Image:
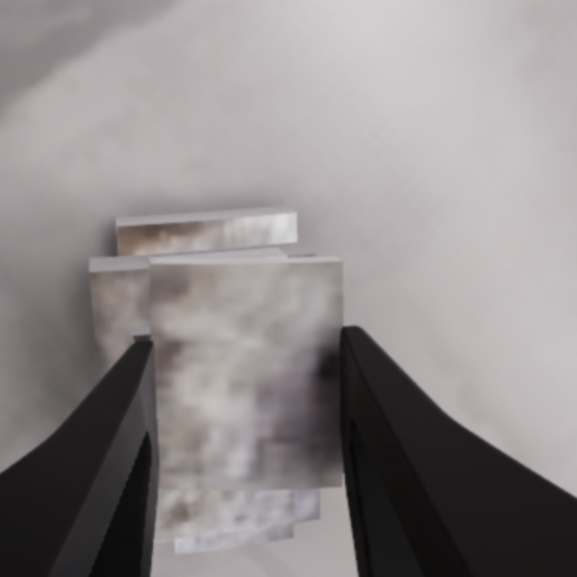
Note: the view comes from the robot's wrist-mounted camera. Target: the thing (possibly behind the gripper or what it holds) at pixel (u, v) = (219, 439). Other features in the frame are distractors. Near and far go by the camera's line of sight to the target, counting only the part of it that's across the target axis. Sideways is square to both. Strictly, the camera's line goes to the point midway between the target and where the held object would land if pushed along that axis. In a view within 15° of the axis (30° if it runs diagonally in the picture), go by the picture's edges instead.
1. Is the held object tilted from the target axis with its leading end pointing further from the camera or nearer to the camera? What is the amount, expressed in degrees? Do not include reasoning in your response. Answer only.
further, 13°

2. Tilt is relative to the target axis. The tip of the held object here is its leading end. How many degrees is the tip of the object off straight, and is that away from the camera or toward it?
13°, away from the camera

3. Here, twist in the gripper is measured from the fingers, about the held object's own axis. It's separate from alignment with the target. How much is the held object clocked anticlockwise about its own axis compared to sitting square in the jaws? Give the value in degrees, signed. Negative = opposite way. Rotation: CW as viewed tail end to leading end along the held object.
-1

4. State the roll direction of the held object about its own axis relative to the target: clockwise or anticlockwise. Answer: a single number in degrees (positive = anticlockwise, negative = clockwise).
-3

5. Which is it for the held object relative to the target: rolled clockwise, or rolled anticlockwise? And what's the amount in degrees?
clockwise, 3°

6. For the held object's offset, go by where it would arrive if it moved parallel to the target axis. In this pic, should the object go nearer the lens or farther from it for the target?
Farther

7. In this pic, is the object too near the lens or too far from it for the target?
Too near

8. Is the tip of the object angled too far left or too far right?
Too far right

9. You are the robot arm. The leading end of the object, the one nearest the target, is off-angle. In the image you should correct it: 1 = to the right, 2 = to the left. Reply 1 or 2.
2
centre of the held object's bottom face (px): (247, 368)
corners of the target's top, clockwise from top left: (132, 334), (290, 319), (295, 522), (153, 541)
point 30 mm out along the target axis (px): (249, 515)
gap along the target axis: 26.4 mm
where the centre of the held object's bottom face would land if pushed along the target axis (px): (220, 318)
